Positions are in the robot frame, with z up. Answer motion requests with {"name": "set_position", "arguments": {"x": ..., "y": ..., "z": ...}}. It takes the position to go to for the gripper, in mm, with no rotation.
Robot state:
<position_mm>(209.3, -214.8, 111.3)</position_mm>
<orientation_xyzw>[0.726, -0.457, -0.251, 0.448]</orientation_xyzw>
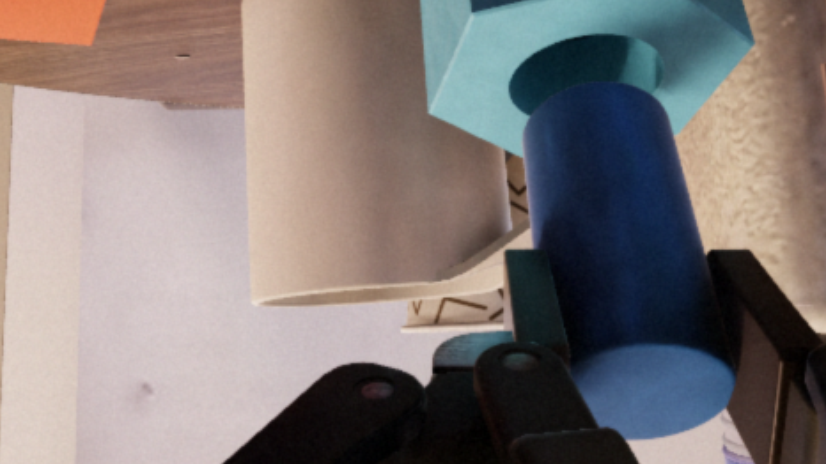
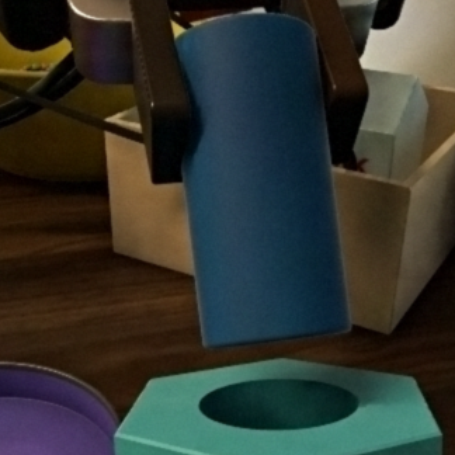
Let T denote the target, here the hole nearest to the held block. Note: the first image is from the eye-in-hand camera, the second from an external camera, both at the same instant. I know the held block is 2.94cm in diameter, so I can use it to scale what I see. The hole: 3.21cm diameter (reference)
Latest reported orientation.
[0.726, -0.457, -0.251, 0.448]
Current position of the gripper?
(209.3, -214.8, 111.3)
